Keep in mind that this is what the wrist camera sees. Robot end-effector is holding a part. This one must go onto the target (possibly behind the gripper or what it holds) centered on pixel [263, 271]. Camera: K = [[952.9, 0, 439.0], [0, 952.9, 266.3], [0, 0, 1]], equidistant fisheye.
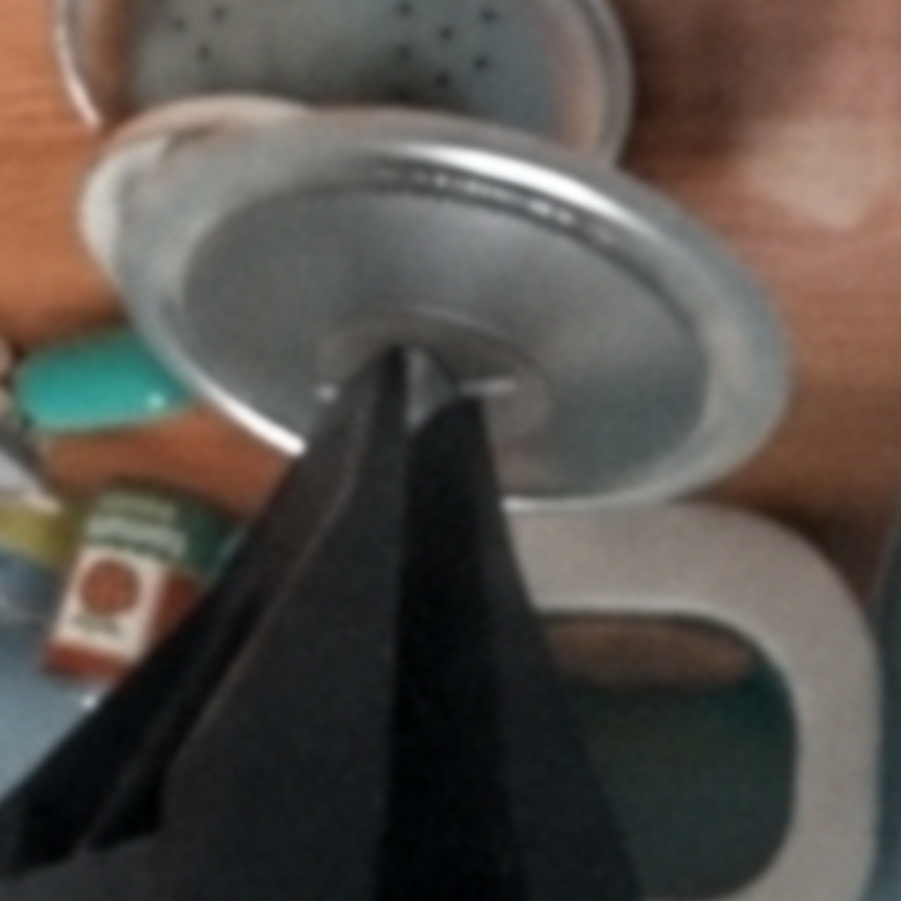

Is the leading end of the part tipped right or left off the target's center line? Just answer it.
Right
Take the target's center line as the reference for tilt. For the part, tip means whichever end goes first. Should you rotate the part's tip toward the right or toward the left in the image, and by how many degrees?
Toward the left, 2°
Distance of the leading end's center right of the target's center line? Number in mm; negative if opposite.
29.2
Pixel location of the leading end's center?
(439, 361)
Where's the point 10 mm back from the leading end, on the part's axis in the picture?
(424, 419)
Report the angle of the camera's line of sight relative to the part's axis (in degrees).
60 degrees
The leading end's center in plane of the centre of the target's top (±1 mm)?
No
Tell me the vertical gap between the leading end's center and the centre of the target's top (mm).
7.3 mm
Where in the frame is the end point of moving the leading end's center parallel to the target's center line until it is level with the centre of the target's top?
(447, 321)
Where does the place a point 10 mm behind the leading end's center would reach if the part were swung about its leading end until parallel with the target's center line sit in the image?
(427, 419)
